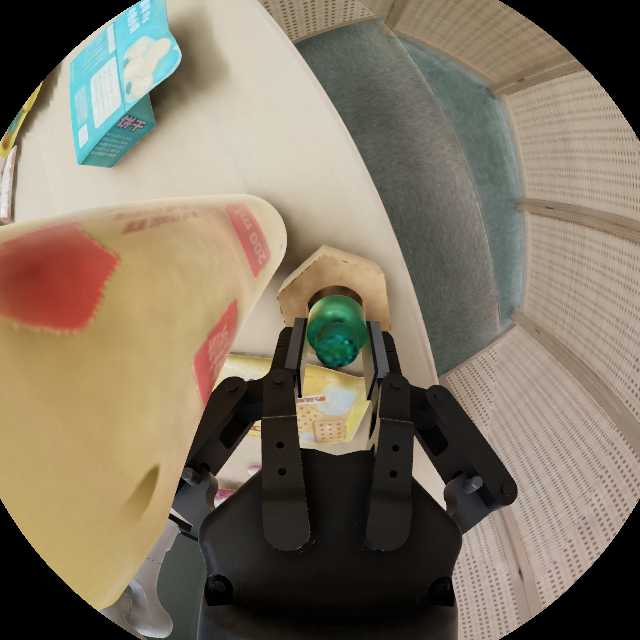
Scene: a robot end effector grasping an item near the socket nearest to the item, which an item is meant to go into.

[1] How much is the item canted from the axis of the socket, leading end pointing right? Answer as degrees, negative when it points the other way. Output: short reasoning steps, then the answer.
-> Leading end at (336, 318)
20 mm back along its center line: (336, 341)
If it were straight, that would be at (338, 336)
The difference has a component of 1.9 px left
At about 2.03 px/mm, that's 1.9 / 2.03 = 0.9 mm
Its rear end leans asin(0.9 / 20) = 3° that way, so its leading end points right
=> 3
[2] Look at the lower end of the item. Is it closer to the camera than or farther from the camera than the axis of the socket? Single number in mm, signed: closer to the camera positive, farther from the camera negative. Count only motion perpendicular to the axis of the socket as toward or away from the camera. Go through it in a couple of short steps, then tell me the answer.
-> Leading end at (336, 318), socket at (335, 314)
Gap along the axis ≈ 10.4 mm
Pushed straight in, it lands at (336, 311)
Its miss has a component of 2.8 px closer to the camera
Scale that way ≈ 1.52 px/mm
Offset = 2.8 / 1.52 = 1.8 mm
=> 1.8
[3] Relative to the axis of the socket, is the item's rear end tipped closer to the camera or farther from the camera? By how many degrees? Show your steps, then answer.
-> If it were straight, the item would be seen about 26° from end-on
It's seen about 34° from end-on
Its rear end leans 34 - 26 = 8° farther from the camera, so its leading end points closer to the camera
=> Farther, 8 degrees
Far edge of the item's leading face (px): (338, 340)
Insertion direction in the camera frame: [0.03, -0.44, 0.90]
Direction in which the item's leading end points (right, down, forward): [0.06, -0.56, 0.83]
